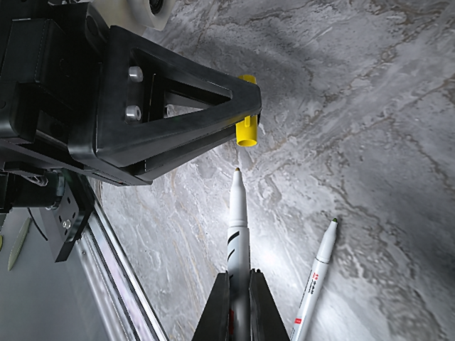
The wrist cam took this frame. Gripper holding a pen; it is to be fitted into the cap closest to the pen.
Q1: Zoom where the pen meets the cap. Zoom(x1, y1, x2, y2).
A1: zoom(160, 110, 280, 230)
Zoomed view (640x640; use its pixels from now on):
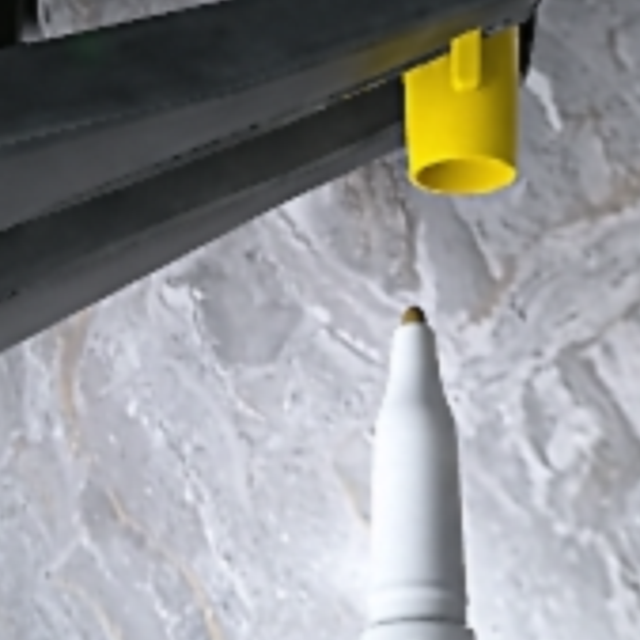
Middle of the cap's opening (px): [463, 176]
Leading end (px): [414, 306]
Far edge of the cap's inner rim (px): [463, 193]
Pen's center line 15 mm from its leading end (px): [415, 447]
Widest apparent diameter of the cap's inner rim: 94 px
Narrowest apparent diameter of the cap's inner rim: 33 px
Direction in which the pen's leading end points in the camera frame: [0.01, -0.89, 0.46]
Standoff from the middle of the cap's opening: 13.7 mm
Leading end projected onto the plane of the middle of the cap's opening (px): [412, 177]

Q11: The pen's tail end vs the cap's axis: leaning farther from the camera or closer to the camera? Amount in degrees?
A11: 13° closer

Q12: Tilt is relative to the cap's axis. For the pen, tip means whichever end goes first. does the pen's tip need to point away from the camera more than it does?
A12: no

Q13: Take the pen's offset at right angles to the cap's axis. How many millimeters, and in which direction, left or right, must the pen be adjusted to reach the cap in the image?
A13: 5.2 mm, right

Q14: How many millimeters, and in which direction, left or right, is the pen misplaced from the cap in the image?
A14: 5.2 mm, left
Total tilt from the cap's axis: 13°
